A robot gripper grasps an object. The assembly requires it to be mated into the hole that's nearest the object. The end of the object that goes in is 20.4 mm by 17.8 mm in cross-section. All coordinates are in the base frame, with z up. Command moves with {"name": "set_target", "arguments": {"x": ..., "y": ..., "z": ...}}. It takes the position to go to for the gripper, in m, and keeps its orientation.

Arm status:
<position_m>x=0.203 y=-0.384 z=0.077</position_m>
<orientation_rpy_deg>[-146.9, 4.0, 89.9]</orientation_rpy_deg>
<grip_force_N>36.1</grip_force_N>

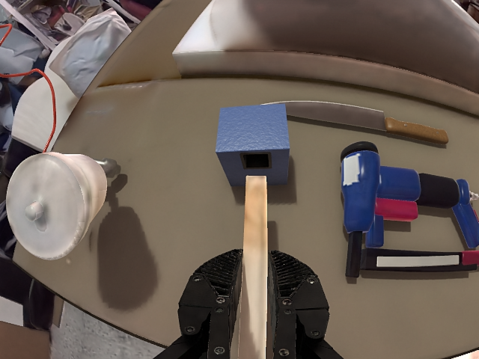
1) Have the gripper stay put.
{"name": "set_target", "arguments": {"x": 0.203, "y": -0.384, "z": 0.077}}
